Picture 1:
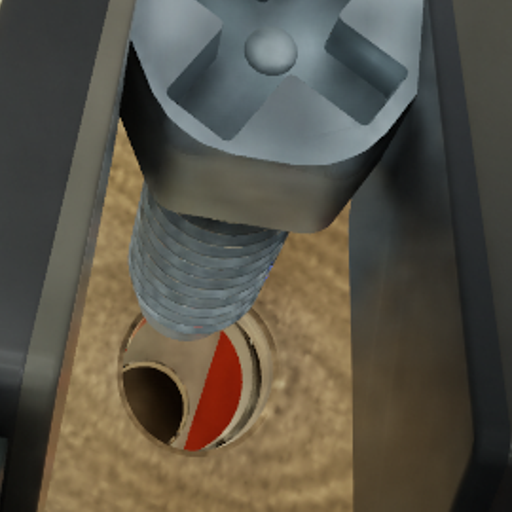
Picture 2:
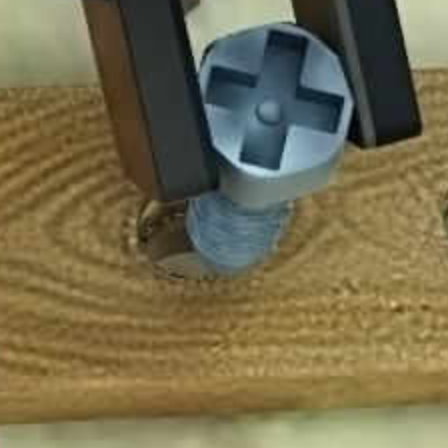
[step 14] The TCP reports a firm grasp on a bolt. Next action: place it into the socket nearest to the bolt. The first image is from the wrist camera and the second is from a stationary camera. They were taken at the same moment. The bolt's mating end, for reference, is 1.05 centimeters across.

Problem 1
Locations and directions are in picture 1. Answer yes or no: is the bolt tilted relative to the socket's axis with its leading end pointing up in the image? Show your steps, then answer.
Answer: Leading end at [185, 294]
50 mm back along its center line: [276, 37]
If it were straight, that would be at [241, 183]
The difference has a component of 150.3 px up in the image
At about 17.62 px/mm, that's 150.3 / 17.62 = 8.5 mm
Its back end leans asin(8.5 / 50) = 10° that way, so its leading end points down in the image
Answer: No
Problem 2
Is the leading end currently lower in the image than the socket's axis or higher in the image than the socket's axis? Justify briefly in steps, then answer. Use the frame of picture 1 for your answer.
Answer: Leading end at [185, 294], socket at [198, 370]
Gap along the axis ≈ 4.6 mm
Pushed straight in, it lands at [182, 300]
Its miss has a component of 69.5 px up in the image
Scale that way ≈ 11.77 px/mm
Offset = 69.5 / 11.77 = 5.9 mm
Answer: Higher
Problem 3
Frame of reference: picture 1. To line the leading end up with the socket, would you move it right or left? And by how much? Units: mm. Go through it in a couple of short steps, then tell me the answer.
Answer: Leading end at [185, 294], socket at [198, 370]
Gap along the axis ≈ 4.6 mm
Pushed straight in, it lands at [182, 300]
Its miss has a component of 17.2 px left
Scale that way ≈ 11.33 px/mm
Offset = 17.2 / 11.33 = 1.5 mm
Answer: Right, 1.5 mm
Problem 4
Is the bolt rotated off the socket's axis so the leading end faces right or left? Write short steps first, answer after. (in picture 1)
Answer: Leading end at [185, 294]
50 mm back along its center line: [276, 37]
If it were straight, that would be at [241, 183]
The difference has a component of 36.0 px right
At about 17.86 px/mm, that's 36.0 / 17.86 = 2.0 mm
Its back end leans asin(2.0 / 50) = 2° that way, so its leading end points left
Answer: Left
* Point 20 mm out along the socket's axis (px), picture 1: [216, 350]
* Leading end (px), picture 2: [228, 243]
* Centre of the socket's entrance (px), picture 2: [192, 225]
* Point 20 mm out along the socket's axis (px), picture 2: [200, 145]
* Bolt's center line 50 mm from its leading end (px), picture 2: [271, 106]
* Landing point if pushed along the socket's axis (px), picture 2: [226, 261]
